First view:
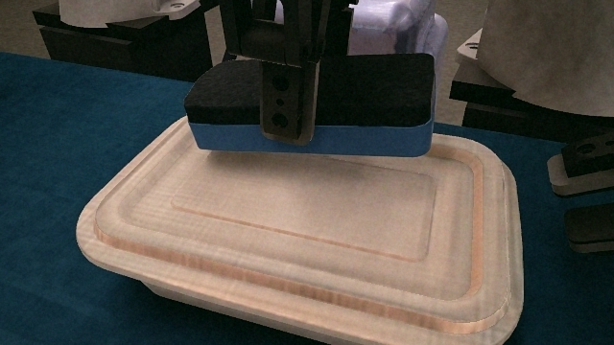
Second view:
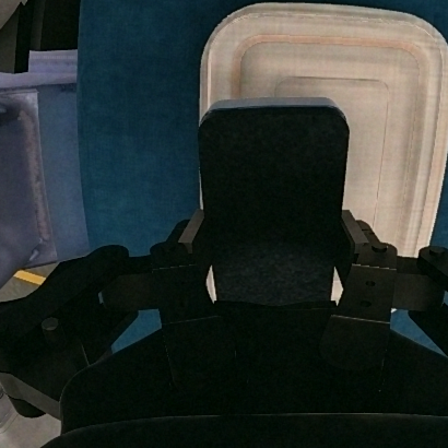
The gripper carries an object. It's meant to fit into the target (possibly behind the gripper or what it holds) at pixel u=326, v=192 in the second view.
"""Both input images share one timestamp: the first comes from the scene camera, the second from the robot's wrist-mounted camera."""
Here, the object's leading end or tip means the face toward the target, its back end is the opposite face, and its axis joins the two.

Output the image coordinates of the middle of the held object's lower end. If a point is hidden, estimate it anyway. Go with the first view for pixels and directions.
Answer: (310, 123)

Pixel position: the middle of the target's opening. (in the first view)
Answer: (308, 182)

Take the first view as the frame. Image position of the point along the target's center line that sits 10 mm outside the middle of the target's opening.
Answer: (308, 164)

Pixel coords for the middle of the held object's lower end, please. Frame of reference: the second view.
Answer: (272, 217)

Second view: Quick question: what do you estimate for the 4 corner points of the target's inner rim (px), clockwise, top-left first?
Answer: (232, 31), (431, 44), (390, 304), (233, 307)

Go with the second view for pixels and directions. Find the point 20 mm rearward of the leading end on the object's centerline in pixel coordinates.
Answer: (273, 243)

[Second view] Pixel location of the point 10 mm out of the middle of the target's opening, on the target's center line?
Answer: (329, 200)

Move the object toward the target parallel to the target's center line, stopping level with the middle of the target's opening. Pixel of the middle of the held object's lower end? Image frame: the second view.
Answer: (272, 204)

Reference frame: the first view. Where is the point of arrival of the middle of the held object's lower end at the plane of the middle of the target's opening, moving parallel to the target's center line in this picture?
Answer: (311, 148)

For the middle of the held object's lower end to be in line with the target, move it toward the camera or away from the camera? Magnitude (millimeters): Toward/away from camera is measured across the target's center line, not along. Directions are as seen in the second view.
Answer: Toward, 0.8 mm

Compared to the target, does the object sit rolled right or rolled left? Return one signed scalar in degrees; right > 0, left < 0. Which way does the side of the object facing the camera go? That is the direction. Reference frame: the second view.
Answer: -2

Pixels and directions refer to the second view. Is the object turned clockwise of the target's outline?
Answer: No.

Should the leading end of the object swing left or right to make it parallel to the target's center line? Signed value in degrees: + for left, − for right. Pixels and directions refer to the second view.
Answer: 2

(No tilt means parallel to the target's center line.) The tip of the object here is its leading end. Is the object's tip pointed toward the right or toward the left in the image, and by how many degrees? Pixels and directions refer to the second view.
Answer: Toward the right, 2°

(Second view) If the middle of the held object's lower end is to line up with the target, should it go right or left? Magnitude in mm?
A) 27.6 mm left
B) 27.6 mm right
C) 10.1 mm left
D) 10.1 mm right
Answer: B

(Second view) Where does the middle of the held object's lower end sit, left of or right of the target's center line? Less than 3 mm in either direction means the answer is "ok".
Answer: Left

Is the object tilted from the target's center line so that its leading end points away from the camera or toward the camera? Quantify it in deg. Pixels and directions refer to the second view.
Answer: Toward, 7°

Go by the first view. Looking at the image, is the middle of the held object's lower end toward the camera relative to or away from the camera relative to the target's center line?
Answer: Away

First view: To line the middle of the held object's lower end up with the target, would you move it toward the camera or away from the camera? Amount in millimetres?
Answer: Toward, 27.5 mm
